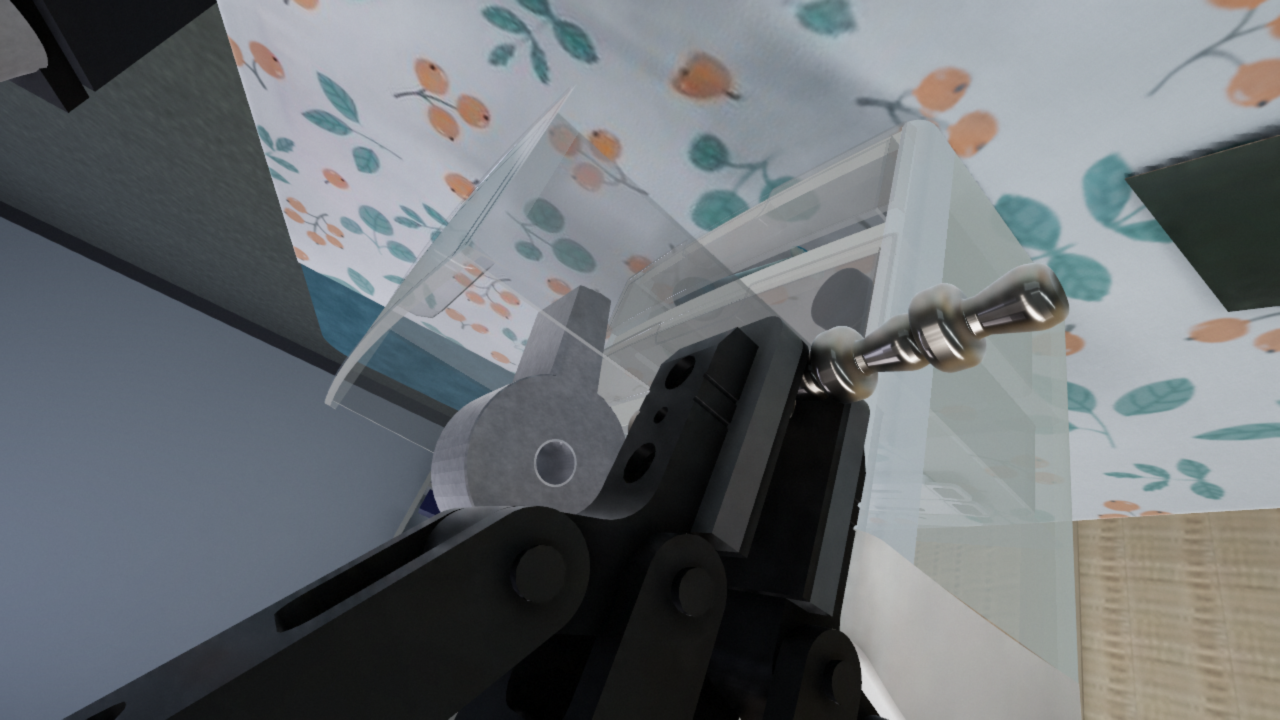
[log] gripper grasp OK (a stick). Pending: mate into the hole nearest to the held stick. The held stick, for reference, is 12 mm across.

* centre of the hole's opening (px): (555, 462)
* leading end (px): (645, 435)
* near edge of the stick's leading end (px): (625, 437)
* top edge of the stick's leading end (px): (640, 409)
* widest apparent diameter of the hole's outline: 43 px
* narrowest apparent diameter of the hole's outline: 38 px
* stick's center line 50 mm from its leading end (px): (844, 364)
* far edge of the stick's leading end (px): (665, 433)
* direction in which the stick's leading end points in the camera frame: [-0.62, 0.32, 0.72]
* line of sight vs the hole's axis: 26.8°
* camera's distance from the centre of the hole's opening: 16.5 cm
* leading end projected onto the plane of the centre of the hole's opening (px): (547, 451)
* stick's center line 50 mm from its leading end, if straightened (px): (840, 402)

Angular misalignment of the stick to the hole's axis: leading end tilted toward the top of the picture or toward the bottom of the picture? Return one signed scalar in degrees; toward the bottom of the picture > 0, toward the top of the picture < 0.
6.8

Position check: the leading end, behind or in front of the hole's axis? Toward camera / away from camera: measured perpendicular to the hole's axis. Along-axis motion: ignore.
in front

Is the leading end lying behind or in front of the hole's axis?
in front

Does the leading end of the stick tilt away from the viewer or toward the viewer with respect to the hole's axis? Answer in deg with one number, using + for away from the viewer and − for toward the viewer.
-4.3

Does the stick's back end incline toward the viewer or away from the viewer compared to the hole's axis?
away
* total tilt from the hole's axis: 8.0°
